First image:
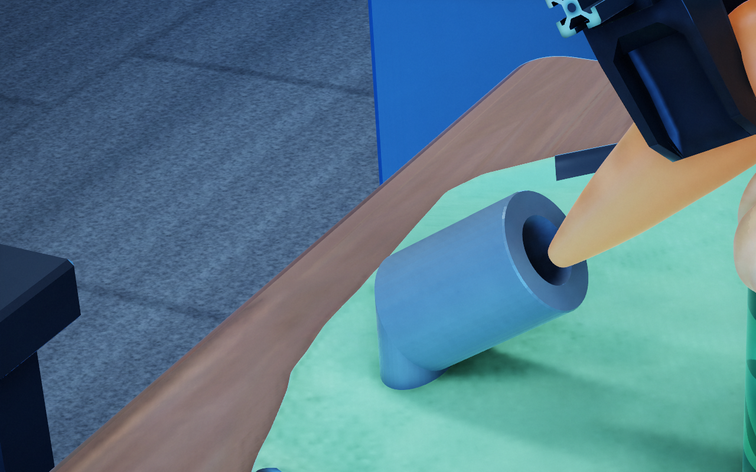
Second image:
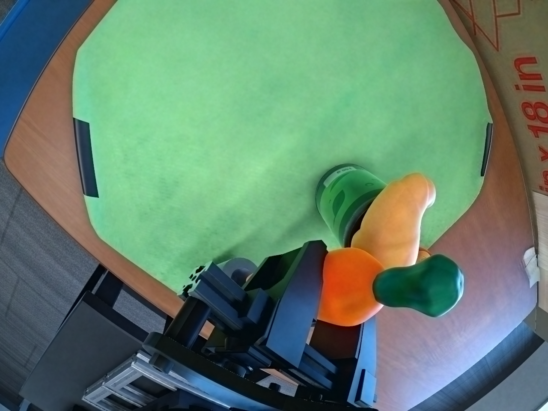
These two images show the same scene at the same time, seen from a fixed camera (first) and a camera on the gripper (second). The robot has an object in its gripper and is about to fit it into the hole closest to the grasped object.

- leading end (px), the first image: [554, 259]
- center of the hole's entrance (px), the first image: [547, 250]
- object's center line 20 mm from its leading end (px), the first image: [609, 212]
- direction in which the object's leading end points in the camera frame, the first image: [-0.59, 0.55, 0.59]
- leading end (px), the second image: [249, 281]
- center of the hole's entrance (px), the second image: [243, 282]
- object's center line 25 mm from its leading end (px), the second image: [271, 281]
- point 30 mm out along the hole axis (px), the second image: [276, 273]
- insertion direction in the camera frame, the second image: [-0.64, 0.35, 0.68]
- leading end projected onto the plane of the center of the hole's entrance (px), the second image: [247, 281]
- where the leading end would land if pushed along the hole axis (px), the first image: [548, 262]

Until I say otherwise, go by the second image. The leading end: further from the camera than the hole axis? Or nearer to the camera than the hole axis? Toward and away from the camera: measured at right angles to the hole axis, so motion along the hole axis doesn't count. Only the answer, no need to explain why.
further

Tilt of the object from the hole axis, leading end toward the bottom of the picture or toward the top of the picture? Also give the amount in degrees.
8° up

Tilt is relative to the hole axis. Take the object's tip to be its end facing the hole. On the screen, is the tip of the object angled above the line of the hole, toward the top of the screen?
Yes

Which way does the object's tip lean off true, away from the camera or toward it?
Away

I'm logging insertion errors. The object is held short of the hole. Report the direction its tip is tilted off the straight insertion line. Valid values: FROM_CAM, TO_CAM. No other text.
FROM_CAM

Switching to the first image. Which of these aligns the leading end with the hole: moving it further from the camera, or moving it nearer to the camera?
further

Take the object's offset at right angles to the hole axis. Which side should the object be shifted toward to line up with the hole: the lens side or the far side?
the far side
